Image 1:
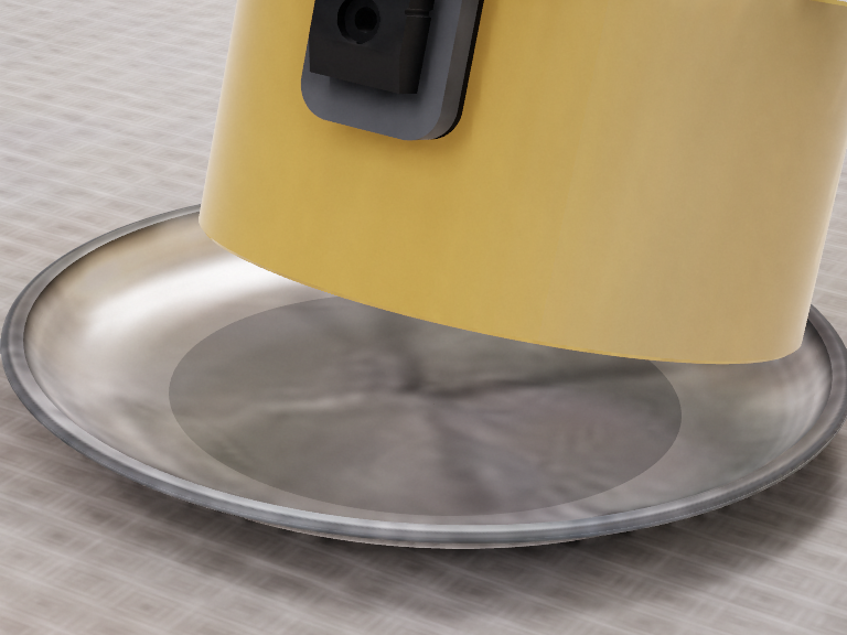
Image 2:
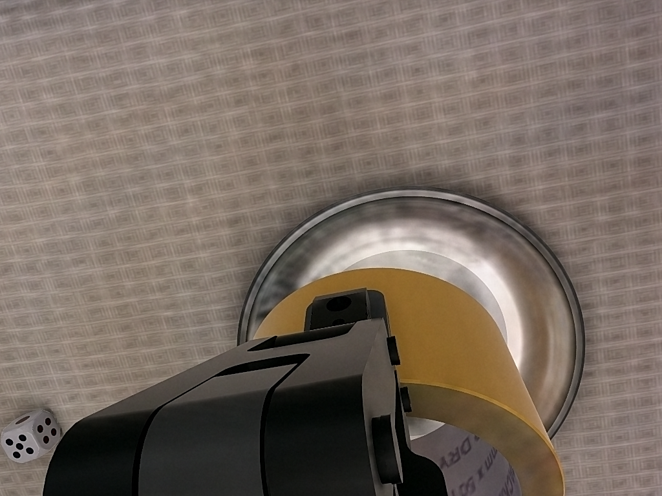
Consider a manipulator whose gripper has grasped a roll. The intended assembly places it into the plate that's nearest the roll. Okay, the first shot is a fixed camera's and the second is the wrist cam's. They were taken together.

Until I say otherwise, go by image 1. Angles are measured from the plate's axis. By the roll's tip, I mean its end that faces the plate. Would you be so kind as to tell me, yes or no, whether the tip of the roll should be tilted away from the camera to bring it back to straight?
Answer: Yes
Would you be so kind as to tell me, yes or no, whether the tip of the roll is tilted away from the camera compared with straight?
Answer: No
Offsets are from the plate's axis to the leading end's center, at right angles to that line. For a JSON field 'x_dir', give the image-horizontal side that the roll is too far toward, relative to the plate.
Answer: right
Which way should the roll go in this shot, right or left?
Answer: It should go left.
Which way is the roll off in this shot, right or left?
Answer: It's off to the right.
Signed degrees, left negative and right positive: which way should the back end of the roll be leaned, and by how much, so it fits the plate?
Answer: -8°
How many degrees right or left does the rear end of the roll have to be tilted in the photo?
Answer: 8° left.
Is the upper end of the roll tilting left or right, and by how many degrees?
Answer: Right, 8 degrees
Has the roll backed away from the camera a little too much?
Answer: No
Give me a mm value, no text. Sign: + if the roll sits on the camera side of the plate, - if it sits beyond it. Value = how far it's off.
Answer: 7
